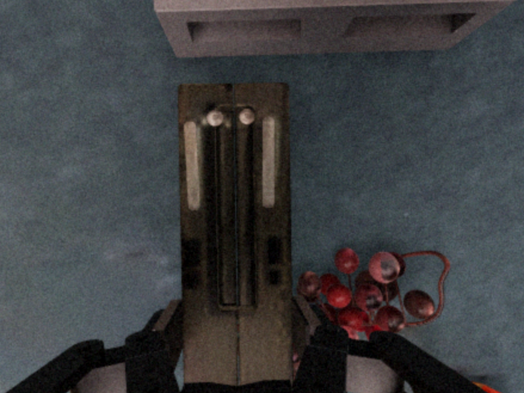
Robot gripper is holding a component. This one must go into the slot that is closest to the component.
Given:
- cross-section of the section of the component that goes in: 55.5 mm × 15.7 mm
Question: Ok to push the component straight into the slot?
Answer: No. Tilt the component's back end 5 degrees away from the camera, pivoting on its leading end. Move the component 7.2 mm right and 5.9 mm towards the camera. Then push it straight in.
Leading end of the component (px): (233,89)
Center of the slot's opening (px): (246,31)
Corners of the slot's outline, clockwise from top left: (185,22), (307,18), (300,38), (192,42)
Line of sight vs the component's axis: 64 degrees
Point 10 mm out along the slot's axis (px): (246,52)
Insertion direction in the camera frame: [-0.02, -0.99, -0.11]
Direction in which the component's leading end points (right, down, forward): [-0.02, -1.00, -0.01]
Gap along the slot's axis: 25.3 mm
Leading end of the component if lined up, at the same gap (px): (247,84)
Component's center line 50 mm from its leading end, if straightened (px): (236,186)
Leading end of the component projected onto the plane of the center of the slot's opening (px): (232,38)
